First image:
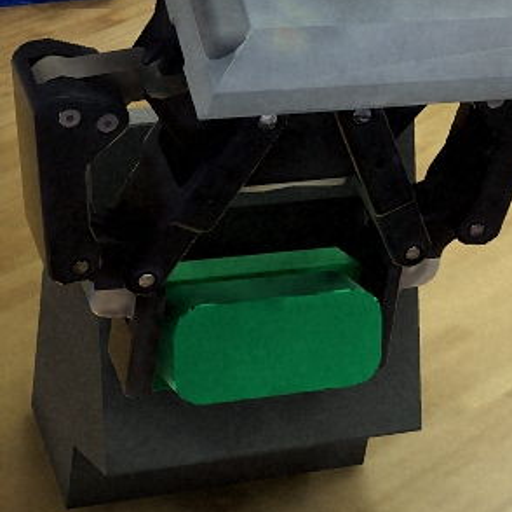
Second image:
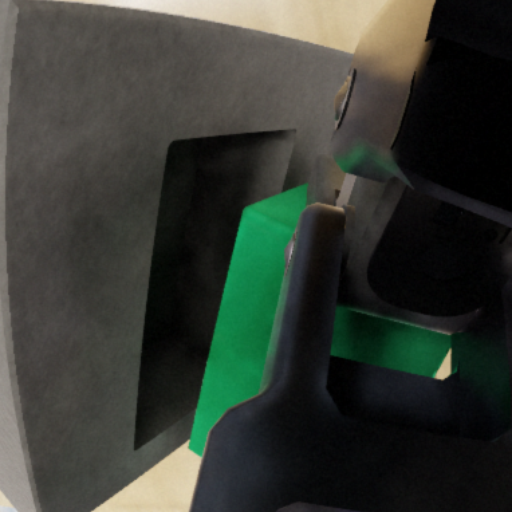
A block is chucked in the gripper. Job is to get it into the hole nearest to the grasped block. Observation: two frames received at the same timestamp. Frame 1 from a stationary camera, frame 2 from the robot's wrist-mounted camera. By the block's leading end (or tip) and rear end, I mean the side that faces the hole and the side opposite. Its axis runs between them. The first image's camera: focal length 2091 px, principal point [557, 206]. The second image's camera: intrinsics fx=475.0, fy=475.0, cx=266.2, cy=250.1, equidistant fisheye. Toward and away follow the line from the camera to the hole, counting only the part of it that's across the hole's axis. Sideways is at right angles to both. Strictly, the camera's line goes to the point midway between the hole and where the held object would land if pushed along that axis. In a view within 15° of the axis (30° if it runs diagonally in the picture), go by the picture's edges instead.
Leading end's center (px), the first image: [235, 308]
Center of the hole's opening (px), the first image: [256, 266]
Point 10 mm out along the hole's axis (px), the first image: [268, 271]
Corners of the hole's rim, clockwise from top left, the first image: [140, 215], [363, 195], [366, 313], [145, 339]
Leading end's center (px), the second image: [249, 321]
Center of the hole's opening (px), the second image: [209, 299]
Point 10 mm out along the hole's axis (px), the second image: [249, 323]
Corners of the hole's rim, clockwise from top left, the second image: [169, 141], [297, 128], [232, 381], [133, 452]
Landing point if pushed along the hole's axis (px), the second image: [235, 313]
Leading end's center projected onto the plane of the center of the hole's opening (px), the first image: [231, 306]
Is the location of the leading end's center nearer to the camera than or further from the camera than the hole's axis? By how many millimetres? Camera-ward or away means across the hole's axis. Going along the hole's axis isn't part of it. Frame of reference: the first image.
0.9 mm nearer
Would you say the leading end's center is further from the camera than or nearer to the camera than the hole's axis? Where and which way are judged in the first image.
Nearer
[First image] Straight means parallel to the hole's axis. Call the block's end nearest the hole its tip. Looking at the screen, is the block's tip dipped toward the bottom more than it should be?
No
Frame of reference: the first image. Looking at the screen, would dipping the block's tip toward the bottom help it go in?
Yes
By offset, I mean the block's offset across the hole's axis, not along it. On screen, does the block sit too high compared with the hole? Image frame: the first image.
No
